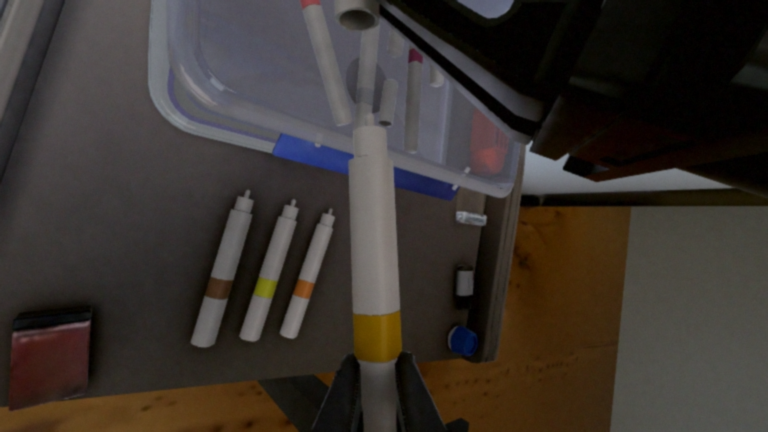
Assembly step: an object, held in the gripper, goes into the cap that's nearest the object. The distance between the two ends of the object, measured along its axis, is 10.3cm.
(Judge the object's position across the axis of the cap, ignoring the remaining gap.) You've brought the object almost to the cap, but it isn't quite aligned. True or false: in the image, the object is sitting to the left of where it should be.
False

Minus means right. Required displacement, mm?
3.4 mm

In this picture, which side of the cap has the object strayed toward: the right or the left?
It has strayed toward the right.

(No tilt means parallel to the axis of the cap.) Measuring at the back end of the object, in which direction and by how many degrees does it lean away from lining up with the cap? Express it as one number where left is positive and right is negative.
-2°

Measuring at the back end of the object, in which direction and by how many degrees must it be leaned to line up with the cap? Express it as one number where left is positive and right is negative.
+2°

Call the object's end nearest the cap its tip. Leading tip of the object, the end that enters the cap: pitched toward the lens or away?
Away

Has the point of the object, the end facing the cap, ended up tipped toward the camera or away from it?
Away from it

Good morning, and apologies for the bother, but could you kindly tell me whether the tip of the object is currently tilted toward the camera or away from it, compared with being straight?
Away
